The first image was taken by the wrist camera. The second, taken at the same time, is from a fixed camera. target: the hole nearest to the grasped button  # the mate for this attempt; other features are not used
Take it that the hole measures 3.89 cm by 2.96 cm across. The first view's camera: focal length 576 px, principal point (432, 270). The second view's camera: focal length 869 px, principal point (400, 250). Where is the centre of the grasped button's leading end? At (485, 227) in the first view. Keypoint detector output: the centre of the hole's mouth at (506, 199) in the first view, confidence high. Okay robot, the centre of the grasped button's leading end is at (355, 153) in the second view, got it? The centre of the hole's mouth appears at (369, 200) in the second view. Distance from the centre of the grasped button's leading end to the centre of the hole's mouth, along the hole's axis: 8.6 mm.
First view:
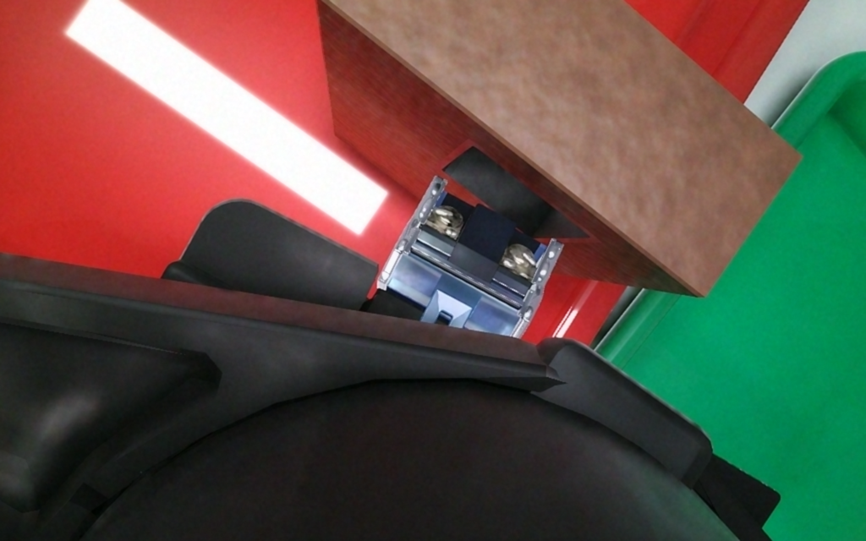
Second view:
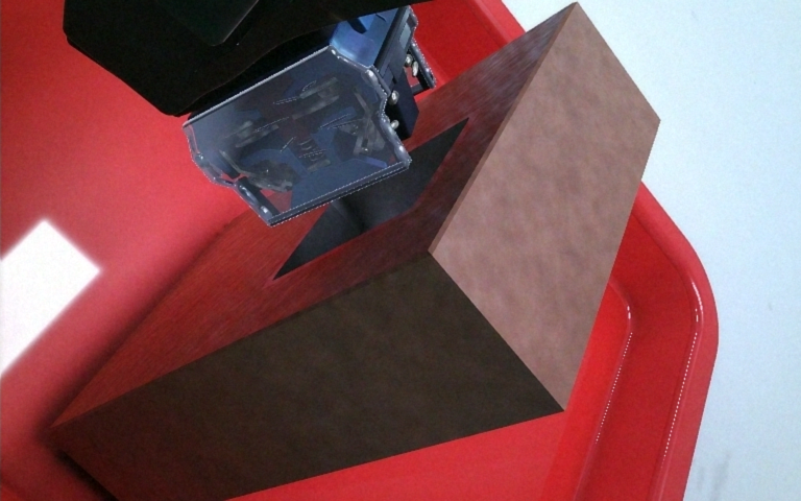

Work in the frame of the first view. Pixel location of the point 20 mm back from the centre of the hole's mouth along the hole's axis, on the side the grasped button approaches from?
(454, 271)
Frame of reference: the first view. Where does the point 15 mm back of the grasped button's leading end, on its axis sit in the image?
(454, 287)
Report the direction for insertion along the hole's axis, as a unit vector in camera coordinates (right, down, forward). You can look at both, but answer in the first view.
[0.58, -0.81, 0.04]
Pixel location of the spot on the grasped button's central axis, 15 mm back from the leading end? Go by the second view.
(306, 87)
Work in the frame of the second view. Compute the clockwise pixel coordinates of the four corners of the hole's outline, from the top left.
(336, 194), (472, 114), (412, 207), (269, 282)
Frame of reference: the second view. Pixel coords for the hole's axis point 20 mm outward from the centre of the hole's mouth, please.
(298, 117)
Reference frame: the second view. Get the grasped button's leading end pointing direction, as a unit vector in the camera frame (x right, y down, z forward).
[0.53, 0.70, 0.47]
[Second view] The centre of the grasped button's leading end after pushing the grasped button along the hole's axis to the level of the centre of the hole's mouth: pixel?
(385, 189)
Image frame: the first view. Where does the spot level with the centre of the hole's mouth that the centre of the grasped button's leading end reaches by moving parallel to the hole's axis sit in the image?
(508, 195)
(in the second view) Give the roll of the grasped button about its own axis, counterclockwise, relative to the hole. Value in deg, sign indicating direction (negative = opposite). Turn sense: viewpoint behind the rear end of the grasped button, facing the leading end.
9
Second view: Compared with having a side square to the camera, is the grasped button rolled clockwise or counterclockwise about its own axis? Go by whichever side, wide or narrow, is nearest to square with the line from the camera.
Clockwise
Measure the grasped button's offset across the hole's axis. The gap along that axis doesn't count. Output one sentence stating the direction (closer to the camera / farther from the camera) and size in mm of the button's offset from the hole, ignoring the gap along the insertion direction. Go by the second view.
The button is 2.0 mm closer to the camera.
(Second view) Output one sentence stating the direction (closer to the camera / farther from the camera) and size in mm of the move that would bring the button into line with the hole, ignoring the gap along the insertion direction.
Move it 2.0 mm farther from the camera.
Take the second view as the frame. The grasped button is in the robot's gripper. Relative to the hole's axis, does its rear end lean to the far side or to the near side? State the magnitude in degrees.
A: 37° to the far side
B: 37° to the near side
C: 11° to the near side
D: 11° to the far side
C
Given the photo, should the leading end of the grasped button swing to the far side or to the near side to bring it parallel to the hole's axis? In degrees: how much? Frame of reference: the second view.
11° to the near side
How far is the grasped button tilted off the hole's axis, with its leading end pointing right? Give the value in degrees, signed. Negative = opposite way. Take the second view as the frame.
-3
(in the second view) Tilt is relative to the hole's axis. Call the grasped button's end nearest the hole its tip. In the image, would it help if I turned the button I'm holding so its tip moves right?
Yes
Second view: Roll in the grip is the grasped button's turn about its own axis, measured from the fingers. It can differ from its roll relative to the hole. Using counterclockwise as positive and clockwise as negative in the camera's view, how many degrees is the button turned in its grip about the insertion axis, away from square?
+6°
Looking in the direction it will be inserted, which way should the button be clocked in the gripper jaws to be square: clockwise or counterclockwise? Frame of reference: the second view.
Clockwise
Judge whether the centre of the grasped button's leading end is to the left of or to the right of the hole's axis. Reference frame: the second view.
Right
